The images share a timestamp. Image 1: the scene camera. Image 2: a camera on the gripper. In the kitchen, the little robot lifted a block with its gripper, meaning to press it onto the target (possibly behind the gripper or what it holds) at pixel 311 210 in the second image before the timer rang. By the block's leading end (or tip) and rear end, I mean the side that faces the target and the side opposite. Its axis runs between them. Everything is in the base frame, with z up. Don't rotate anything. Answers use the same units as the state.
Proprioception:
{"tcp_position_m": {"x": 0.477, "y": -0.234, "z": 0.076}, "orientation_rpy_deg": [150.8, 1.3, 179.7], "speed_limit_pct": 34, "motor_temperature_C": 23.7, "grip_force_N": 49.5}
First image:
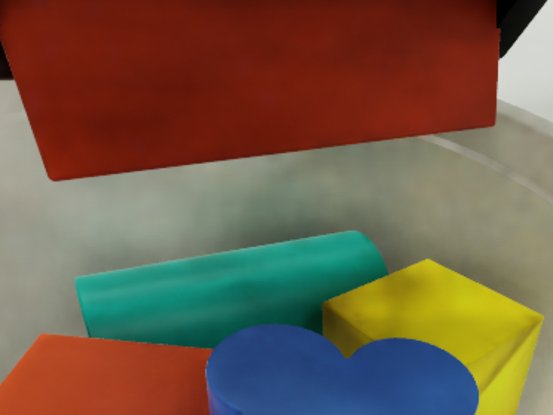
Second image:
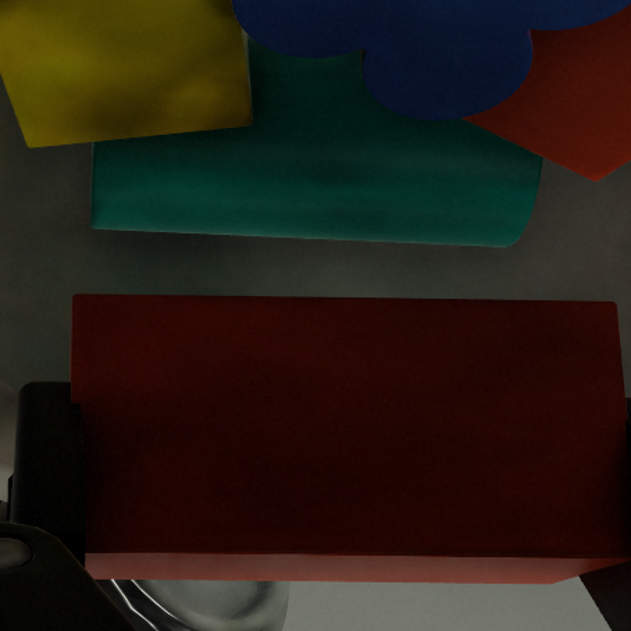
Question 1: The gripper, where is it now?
{"x": 0.477, "y": -0.234, "z": 0.076}
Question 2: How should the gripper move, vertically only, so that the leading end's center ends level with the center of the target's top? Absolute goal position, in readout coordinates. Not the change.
{"x": 0.477, "y": -0.234, "z": 0.048}
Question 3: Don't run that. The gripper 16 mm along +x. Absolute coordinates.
{"x": 0.493, "y": -0.234, "z": 0.076}
